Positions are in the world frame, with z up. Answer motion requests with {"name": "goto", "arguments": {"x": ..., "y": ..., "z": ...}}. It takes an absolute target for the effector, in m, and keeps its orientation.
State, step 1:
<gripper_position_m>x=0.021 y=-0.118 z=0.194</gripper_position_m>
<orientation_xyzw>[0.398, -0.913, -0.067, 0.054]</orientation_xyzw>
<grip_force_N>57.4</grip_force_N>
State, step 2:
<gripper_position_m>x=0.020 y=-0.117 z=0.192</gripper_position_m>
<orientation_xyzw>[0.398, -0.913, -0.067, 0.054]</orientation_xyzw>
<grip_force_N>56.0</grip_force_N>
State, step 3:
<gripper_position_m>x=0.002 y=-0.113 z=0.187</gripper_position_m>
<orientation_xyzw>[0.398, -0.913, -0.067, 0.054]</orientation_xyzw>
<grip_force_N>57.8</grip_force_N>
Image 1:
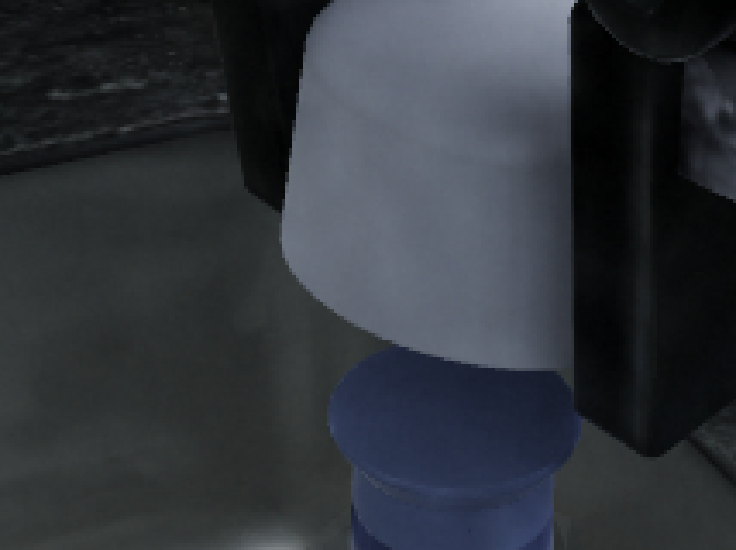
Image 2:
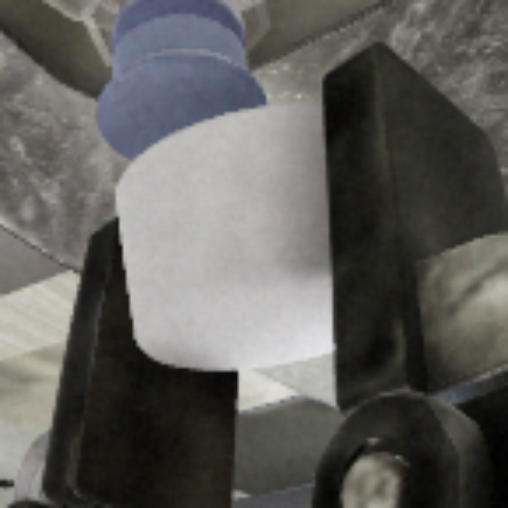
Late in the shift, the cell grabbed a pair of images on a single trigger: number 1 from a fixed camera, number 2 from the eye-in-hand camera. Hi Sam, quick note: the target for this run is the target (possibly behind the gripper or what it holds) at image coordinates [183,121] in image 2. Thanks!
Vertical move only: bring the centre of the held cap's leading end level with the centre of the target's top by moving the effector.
{"name": "goto", "arguments": {"x": 0.002, "y": -0.113, "z": 0.178}}
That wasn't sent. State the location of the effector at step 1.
x=0.021 y=-0.118 z=0.194
